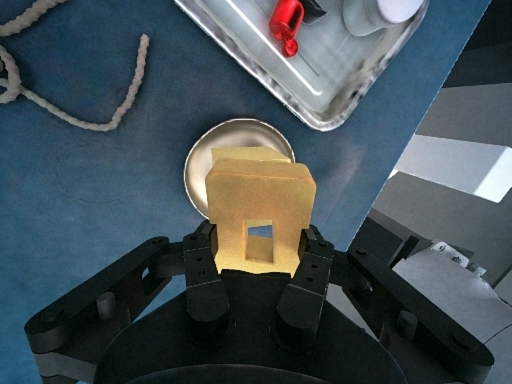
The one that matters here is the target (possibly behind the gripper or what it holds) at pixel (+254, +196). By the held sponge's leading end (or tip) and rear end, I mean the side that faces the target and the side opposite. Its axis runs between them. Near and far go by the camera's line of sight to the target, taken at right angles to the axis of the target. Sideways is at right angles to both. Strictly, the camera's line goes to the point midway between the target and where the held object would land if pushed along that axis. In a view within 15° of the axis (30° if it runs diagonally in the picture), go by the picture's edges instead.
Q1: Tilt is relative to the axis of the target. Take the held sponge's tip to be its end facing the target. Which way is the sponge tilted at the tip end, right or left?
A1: Right

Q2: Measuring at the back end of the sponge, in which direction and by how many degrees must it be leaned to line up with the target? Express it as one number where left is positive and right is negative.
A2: -17°

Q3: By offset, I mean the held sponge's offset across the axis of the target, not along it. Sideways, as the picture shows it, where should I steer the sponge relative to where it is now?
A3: Further right

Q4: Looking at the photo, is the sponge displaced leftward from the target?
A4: Yes

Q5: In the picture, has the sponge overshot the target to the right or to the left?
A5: It has overshot to the left.

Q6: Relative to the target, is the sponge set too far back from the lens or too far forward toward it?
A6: Too far back from the lens, 6.0 mm.

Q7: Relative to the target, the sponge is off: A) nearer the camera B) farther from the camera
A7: B

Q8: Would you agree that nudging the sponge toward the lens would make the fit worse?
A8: No
